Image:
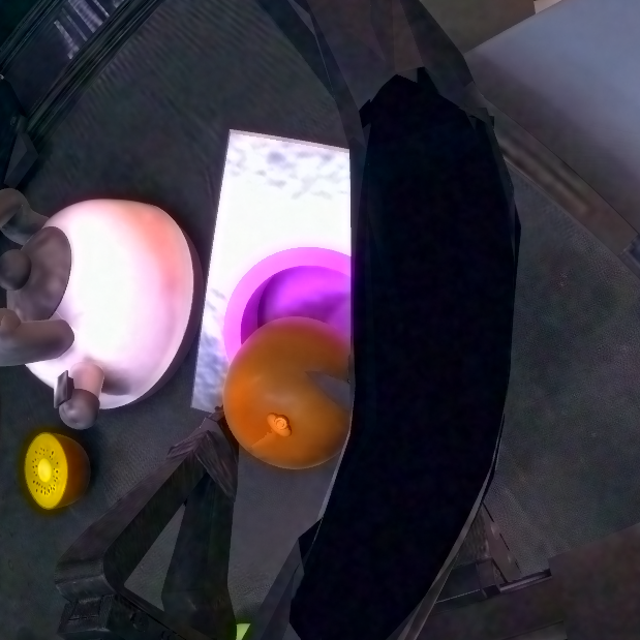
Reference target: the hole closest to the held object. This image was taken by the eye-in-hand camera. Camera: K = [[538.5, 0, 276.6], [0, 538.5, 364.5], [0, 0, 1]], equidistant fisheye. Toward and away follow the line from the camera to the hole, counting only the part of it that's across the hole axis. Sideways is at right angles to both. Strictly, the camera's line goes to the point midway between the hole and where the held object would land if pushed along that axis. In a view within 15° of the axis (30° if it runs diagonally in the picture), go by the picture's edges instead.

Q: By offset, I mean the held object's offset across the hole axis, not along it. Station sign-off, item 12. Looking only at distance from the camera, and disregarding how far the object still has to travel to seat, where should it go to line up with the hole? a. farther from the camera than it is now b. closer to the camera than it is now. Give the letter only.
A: b
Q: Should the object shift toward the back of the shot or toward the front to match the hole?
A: Toward the front
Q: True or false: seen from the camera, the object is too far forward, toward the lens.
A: False
